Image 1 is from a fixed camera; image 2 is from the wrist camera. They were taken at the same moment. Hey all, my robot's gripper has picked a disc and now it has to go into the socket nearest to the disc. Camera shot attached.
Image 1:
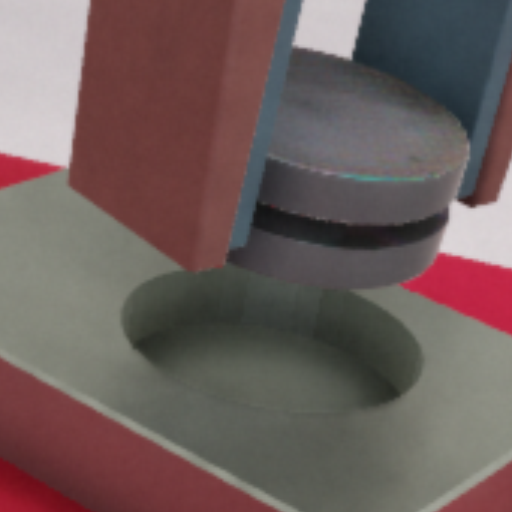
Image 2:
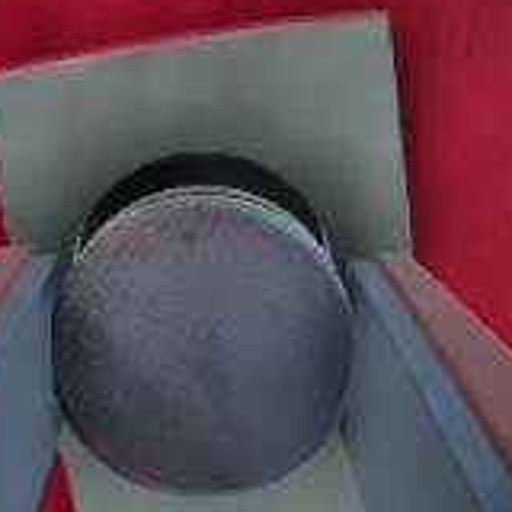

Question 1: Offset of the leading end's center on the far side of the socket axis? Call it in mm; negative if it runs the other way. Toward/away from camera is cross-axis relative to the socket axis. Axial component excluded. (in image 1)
0.4
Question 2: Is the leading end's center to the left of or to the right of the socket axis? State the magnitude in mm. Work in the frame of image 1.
0.5 mm left
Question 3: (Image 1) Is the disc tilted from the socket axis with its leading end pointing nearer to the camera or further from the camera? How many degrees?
3° further
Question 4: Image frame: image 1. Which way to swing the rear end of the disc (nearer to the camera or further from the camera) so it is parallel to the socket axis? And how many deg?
3° further
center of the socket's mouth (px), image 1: (272, 334)
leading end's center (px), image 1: (290, 211)
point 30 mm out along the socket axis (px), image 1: (318, 82)
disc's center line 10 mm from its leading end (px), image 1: (312, 130)
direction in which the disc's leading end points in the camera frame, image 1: [-0.22, 0.88, 0.43]
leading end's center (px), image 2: (203, 325)
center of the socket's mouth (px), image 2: (202, 280)
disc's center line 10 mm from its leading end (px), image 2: (202, 349)
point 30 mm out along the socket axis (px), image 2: (204, 372)
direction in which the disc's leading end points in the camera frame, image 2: [-0.01, -0.40, 0.91]
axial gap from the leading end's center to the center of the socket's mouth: 14.7 mm
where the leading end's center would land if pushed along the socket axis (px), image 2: (202, 284)
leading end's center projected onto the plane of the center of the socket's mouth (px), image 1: (268, 331)
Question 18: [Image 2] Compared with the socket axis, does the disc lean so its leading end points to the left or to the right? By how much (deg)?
1° right
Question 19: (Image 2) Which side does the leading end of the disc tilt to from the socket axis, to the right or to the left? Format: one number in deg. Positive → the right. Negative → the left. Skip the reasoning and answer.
1
